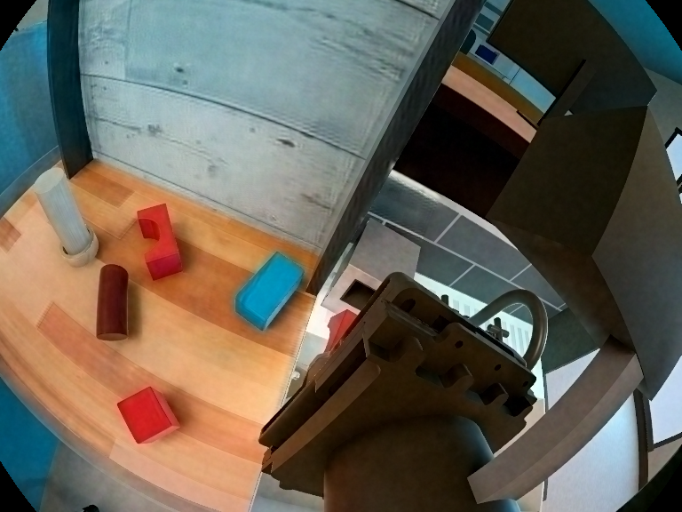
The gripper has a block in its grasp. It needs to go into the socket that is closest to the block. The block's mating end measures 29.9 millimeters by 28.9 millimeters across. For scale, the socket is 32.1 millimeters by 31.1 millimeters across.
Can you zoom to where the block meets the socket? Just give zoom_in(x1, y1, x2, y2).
zoom_in(290, 250, 400, 360)
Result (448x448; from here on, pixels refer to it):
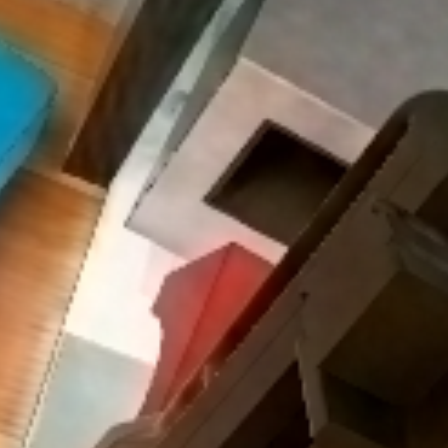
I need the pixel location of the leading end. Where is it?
[266, 293]
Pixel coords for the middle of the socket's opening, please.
[310, 205]
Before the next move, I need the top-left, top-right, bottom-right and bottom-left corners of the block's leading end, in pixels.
[166, 271], [233, 238], [373, 316], [293, 340]
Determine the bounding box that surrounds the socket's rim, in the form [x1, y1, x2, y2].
[210, 126, 419, 273]
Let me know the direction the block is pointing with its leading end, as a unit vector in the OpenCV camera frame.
[0.36, -0.76, 0.54]
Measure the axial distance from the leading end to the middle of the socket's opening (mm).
22.3 mm
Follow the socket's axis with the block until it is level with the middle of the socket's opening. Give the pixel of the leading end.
[302, 202]
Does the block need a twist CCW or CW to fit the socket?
It needs a 9° twist CCW.
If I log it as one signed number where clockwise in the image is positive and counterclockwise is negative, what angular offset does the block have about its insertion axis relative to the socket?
9°
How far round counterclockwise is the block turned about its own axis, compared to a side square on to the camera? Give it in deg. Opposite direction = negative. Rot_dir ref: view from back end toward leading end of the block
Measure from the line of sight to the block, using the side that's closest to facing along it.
-22
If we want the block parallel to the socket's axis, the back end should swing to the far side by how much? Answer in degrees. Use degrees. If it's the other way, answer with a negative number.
-9
